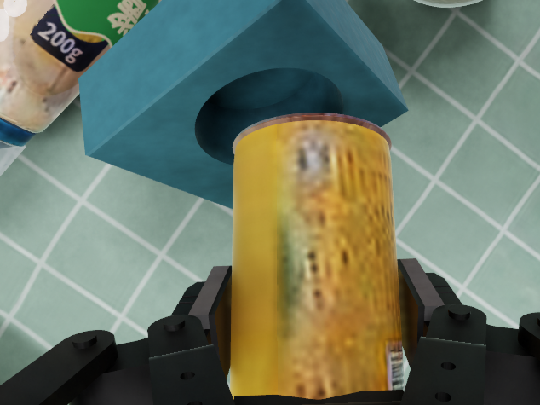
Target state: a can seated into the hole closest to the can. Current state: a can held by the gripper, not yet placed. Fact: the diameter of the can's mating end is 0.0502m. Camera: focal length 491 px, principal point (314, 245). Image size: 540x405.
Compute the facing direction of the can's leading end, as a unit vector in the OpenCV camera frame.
[-0.02, -0.98, 0.19]

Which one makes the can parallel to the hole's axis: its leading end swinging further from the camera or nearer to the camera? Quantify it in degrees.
10 deg further

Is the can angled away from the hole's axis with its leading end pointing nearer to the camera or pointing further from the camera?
nearer

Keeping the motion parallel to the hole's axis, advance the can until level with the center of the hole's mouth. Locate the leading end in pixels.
(298, 103)

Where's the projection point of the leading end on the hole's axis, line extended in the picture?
(282, 167)

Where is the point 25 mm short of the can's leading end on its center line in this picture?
(313, 223)

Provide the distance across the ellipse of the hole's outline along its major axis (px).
152

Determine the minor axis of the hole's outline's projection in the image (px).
94

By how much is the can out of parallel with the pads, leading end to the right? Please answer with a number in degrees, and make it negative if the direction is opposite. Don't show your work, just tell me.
+1

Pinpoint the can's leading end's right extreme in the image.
(391, 143)

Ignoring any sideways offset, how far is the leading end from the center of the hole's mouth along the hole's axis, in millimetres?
18 mm

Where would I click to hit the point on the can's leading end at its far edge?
(320, 173)

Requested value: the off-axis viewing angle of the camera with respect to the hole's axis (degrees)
53

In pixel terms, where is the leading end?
(312, 147)

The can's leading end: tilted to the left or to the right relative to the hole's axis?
right

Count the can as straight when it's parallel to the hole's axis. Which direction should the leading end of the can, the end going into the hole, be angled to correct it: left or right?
left

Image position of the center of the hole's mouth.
(271, 123)

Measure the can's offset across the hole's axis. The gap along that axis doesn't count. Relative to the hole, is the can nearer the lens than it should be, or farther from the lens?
Nearer

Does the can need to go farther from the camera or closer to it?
Farther from the camera, by 7 mm.
